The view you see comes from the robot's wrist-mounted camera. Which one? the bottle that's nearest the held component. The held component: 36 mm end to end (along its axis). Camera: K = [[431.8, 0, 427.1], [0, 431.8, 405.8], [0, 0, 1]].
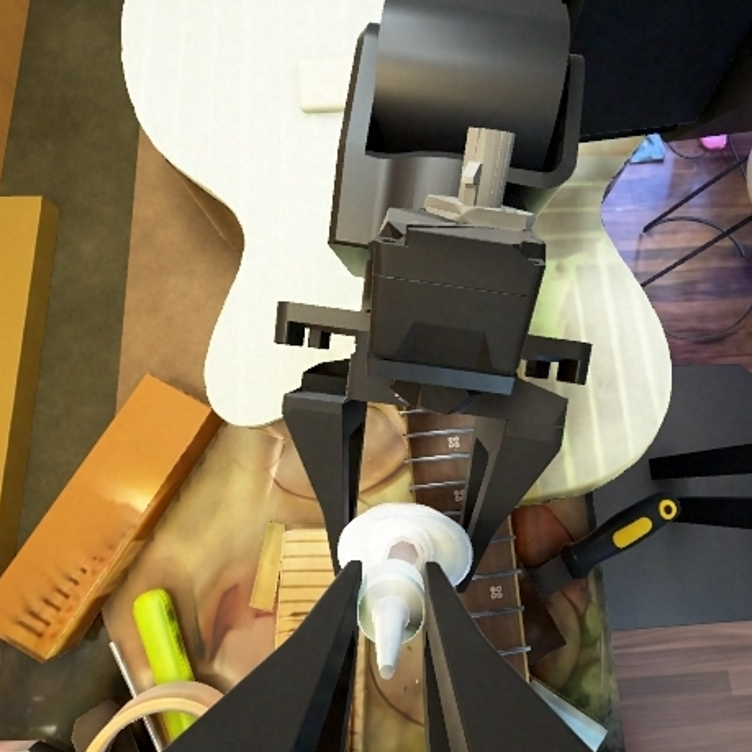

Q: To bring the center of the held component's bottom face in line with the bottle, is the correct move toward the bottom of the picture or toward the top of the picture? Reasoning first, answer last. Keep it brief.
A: Leading end at (392, 592), bottle at (403, 557)
Gap along the axis ≈ 18.3 mm
Pushed straight on, it lands at (394, 578)
Its miss has a component of 21.6 px toward the bottom of the picture
Scale that way ≈ 3.61 px/mm
Offset = 21.6 / 3.61 = 6.0 mm
Answer: up
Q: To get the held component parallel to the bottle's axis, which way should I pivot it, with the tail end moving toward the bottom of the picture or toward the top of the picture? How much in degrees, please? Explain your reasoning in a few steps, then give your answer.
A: Leading end at (392, 592)
30 mm back along its center line: (388, 655)
If it were straight, that would be at (387, 629)
The difference has a component of 26.6 px toward the bottom of the picture
At about 6.04 px/mm, that's 26.6 / 6.04 = 4.4 mm
Its tail end leans asin(4.4 / 30) = 8° that way, so its leading end points toward the top of the picture
Answer: 8° up
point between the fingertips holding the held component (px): (392, 580)
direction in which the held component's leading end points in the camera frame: [-0.05, 0.06, 1.00]
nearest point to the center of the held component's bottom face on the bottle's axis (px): (402, 567)
